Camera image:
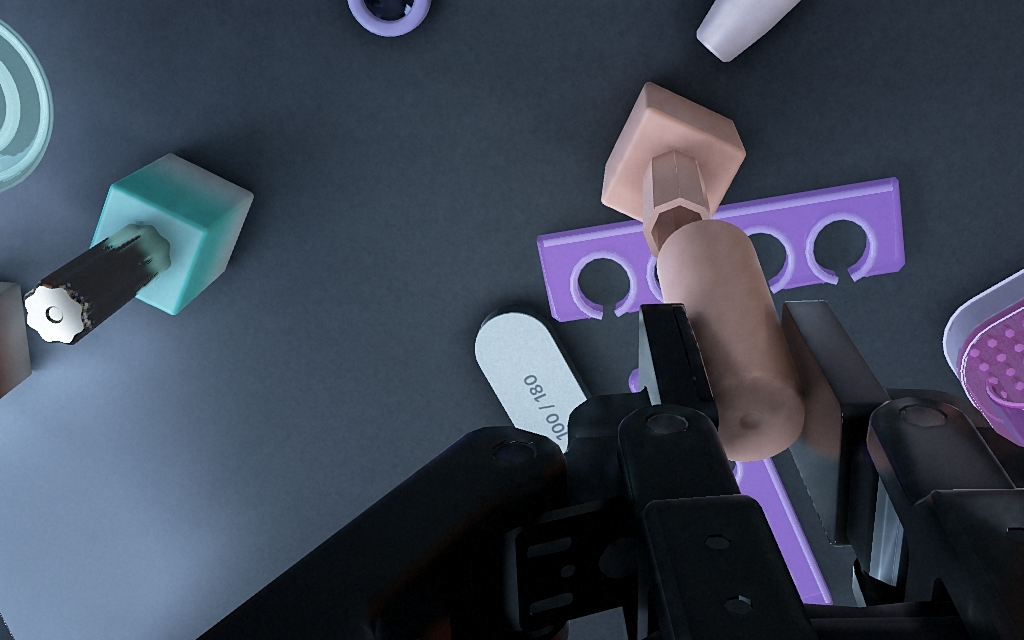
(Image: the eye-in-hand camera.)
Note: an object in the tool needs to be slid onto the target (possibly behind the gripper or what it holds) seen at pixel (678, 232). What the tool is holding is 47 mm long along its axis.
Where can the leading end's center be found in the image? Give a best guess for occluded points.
(706, 263)

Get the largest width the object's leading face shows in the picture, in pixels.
100 px

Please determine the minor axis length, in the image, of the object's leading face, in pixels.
84 px

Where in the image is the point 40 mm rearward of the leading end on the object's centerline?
(743, 392)

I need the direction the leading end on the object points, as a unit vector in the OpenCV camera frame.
[0.01, -0.53, 0.85]

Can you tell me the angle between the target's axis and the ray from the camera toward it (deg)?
17°

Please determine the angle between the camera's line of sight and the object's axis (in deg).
31°

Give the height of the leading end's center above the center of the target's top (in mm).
13.6 mm

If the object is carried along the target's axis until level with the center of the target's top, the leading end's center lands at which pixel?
(702, 241)

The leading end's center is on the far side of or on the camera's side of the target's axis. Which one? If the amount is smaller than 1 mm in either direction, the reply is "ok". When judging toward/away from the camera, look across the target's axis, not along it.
Far side

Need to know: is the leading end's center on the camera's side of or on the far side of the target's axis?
Far side

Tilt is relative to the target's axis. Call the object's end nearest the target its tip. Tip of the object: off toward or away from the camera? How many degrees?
Toward, 12°

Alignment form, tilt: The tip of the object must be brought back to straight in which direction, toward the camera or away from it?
The tip must be brought back 12° away from the camera.

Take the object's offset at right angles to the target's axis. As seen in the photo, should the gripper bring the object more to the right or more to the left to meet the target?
It should bring it more to the left.

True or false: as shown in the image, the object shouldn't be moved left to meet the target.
False

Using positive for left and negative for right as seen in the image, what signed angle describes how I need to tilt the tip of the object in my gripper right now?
-3°

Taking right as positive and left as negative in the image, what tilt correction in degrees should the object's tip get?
3°
